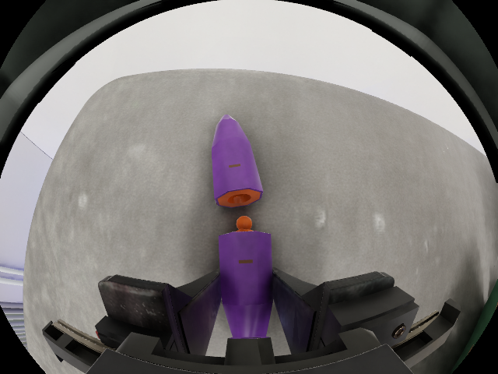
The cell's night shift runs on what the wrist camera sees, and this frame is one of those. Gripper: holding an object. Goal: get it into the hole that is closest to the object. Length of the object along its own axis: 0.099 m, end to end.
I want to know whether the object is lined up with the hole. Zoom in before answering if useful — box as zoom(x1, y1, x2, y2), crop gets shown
zoom(160, 180, 270, 290)
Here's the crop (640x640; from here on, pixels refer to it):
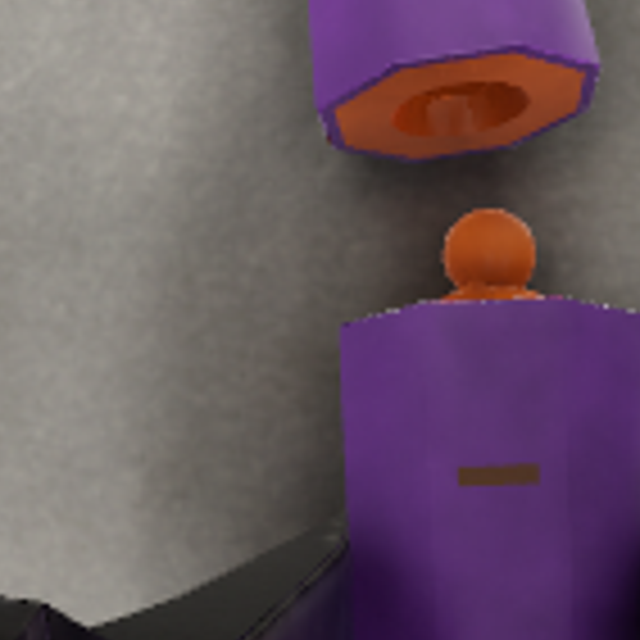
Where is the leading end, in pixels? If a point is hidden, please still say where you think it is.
(488, 211)
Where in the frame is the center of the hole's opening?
(460, 109)
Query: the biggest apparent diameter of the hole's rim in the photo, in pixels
134 px
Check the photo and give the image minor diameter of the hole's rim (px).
48 px
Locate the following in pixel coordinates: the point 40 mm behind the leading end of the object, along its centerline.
(502, 547)
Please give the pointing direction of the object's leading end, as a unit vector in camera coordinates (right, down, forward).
[-0.05, -0.89, 0.45]
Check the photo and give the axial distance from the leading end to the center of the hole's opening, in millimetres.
12.8 mm
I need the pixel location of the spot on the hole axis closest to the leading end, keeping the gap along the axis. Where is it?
(477, 208)
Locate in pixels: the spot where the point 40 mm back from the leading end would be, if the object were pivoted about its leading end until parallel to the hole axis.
(547, 541)
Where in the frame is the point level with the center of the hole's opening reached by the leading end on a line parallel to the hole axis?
(471, 113)
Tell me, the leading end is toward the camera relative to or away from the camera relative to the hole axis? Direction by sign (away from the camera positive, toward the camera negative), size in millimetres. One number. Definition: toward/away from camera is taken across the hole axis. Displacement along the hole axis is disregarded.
1.9
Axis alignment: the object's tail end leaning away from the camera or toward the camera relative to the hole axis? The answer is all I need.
Toward
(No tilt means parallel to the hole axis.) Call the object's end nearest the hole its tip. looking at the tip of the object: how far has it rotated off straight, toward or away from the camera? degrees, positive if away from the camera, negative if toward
+2.8°
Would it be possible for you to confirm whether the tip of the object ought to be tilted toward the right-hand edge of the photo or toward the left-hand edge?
It ought to be tilted toward the left-hand edge.
